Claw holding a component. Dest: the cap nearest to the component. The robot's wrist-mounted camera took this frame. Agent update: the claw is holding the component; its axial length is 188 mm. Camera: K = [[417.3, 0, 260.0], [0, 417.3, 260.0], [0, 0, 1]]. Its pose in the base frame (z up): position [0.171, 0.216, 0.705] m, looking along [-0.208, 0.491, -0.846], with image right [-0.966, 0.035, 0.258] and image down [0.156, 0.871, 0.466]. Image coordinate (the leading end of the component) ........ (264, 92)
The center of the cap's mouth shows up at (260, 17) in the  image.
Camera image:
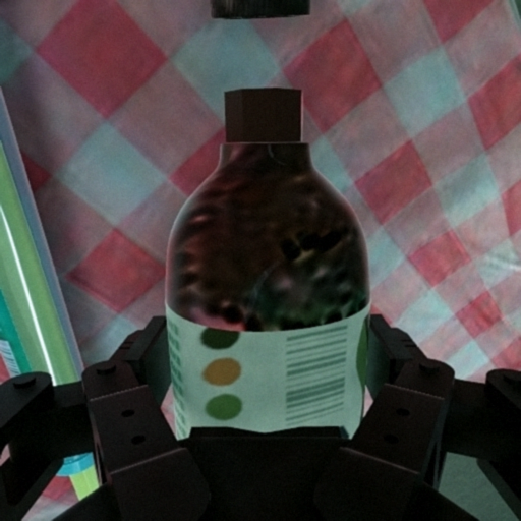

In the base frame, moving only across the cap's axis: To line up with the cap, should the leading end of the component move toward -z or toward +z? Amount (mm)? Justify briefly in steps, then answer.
Move to the right ≈ -0.5 mm, along [-0.97, 0.00, 0.26]
Move away from the viewer ≈ 10.3 mm, along [-0.26, 0.00, -0.97]
z: -0.5 × 0.26 + 10.3 × -0.97 = -10.1 mm
Answer: -z, 10.1 mm

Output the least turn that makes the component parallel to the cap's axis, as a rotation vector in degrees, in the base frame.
[-13, 0, 4]

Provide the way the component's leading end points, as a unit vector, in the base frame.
[-0.08, -0.97, -0.22]

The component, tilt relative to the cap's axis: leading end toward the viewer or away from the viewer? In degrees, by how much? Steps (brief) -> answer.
Leading end at (264, 92)
50 mm back along its center line: (266, 259)
If it were straight, that would be at (269, 246)
The difference has a component of 16.4 px toward the viewer
At about 1.42 px/mm, that's 16.4 / 1.42 = 11.5 mm
Its tail end leans asin(11.5 / 50) = 13° that way, so its leading end points away from the viewer
Answer: away, 13°

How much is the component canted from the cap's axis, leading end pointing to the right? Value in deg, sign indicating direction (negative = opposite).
1
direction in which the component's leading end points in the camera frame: [-0.02, -0.96, -0.28]
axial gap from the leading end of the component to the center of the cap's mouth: 18.7 mm
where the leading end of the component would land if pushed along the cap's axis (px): (262, 16)
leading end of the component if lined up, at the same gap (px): (262, 87)
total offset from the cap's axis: 10.3 mm
